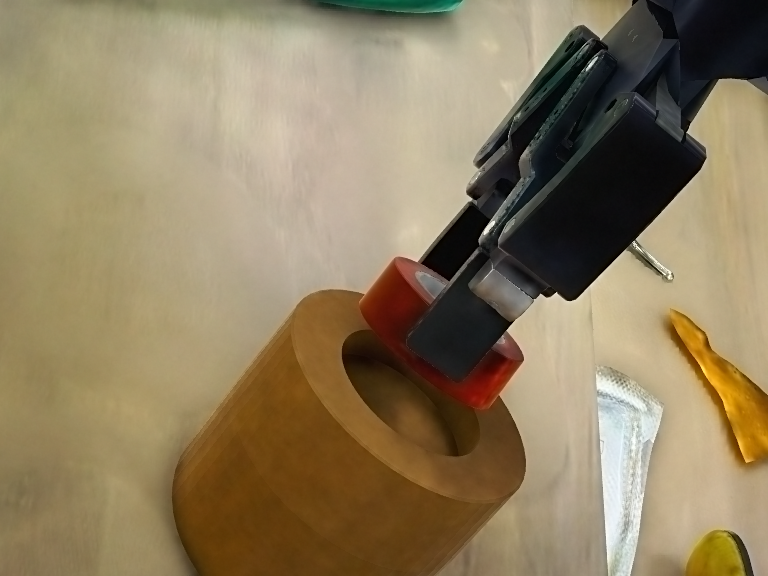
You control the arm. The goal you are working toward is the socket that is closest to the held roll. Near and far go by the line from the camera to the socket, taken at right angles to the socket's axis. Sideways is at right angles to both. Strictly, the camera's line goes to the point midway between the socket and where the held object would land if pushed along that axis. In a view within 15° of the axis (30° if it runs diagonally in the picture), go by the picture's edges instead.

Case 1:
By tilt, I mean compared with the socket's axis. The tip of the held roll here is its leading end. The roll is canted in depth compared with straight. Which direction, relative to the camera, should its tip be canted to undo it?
Away from the camera
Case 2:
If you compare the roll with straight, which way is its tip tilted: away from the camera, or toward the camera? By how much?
Toward the camera, 15 degrees
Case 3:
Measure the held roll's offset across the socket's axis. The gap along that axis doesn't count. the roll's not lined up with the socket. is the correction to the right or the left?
to the right
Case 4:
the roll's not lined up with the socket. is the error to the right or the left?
to the left
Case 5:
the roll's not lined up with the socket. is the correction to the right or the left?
to the right
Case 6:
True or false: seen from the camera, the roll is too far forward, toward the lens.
False
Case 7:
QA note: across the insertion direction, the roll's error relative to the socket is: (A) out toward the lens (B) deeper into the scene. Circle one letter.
B
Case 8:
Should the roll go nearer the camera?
Yes
